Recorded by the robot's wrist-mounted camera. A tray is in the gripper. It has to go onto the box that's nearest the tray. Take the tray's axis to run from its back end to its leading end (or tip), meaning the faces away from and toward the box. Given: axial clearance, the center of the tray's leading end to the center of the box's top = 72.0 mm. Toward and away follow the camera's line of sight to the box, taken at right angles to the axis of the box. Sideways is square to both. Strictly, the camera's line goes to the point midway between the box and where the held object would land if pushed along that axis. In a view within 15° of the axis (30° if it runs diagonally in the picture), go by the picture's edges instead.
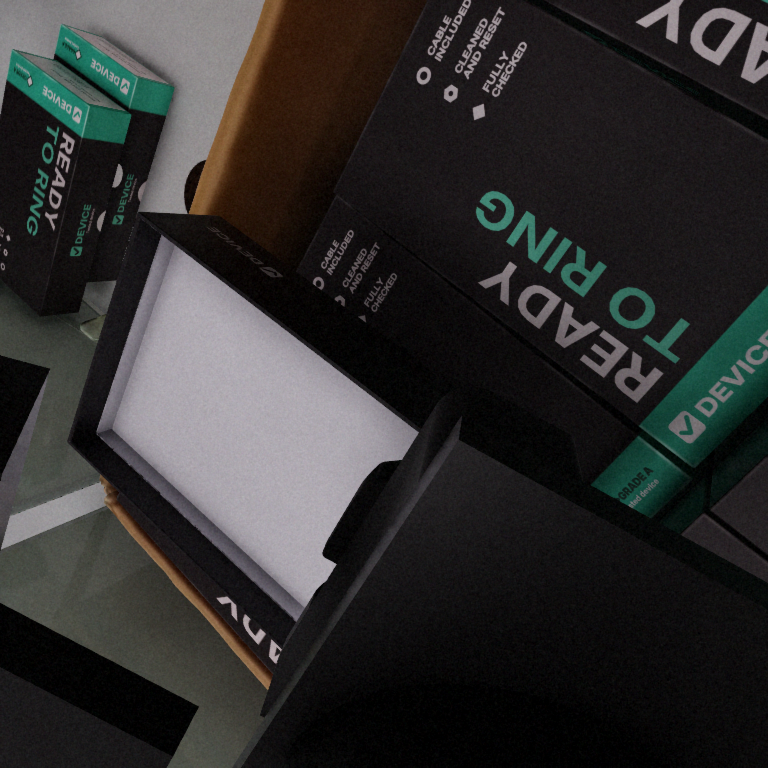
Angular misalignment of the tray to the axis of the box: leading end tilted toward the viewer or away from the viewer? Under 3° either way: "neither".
neither
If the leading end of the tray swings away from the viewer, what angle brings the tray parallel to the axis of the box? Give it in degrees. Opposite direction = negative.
-1
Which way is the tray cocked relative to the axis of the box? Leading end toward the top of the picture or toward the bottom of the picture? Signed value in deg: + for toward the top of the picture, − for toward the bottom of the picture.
1
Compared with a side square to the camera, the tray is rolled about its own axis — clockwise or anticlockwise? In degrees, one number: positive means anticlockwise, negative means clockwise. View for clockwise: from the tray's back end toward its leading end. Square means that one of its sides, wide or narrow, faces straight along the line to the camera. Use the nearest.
22
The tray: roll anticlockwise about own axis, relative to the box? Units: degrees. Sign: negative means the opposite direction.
4
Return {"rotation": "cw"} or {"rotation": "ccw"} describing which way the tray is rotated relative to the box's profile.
{"rotation": "ccw"}
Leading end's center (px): (355, 469)
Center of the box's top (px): (432, 409)
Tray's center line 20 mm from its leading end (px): (326, 488)
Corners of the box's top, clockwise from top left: (335, 191), (695, 479), (531, 631), (247, 360)
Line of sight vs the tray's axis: 36°
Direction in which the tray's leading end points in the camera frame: [0.46, -0.20, 0.87]
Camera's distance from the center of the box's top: 28.9 cm
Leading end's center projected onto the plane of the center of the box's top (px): (436, 420)
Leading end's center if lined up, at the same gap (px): (351, 455)
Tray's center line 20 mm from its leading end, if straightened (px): (324, 488)
